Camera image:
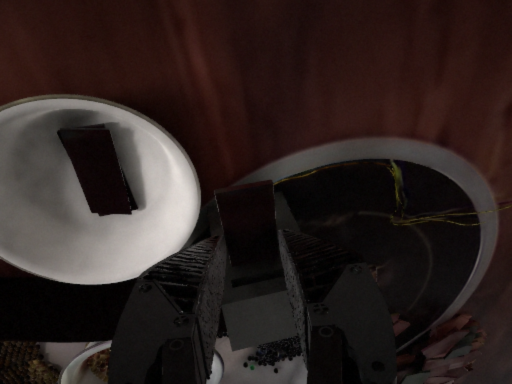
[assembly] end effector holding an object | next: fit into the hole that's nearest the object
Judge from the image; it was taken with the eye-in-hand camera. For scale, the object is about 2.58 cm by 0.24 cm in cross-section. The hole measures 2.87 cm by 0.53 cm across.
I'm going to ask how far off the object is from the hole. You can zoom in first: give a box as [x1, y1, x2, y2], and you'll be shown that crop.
[150, 110, 340, 300]
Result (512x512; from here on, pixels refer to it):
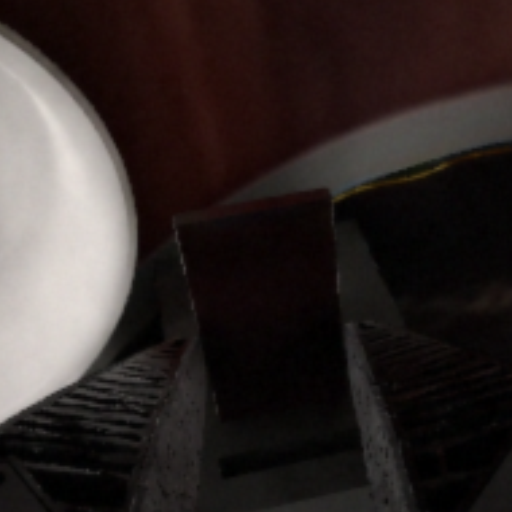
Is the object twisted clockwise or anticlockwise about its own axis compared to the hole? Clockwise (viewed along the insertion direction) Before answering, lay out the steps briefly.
Across its leading end, its midline runs from [219, 419] to [346, 394]
Matched to the hole, that would run from [219, 422] to [346, 392]
So it's rolled about 3° clockwise
So: Clockwise
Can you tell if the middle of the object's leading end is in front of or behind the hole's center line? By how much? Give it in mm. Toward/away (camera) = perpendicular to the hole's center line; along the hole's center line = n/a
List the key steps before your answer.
Leading end at [283, 407], hole at [293, 452]
Gap along the axis ≈ 2.7 mm
Pushed straight in, it lands at [284, 416]
Its miss has a component of 36.6 px away from the viewer
Scale that way ≈ 3.87 px/mm
Offset = 36.6 / 3.87 = 9.5 mm
So: 9.5 mm behind
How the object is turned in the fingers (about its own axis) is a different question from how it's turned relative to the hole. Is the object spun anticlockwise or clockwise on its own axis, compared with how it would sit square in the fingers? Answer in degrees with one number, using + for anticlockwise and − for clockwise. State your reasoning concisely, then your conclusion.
Across its leading end, its midline runs from [219, 419] to [346, 394]
Square in the fingers, that would run from [219, 413] to [347, 401]
So it's rolled about 7° anticlockwise
So: 7
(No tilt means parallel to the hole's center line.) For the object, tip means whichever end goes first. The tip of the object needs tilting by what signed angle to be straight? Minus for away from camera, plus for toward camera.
+9°
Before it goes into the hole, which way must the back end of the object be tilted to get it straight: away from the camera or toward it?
The back end must be tilted 9° away from the camera.
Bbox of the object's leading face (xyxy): [218, 390, 348, 424]
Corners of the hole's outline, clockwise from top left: [218, 458], [362, 426], [369, 446], [222, 479]
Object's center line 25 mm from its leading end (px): [271, 327]
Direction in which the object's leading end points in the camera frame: [0.08, 0.71, 0.70]
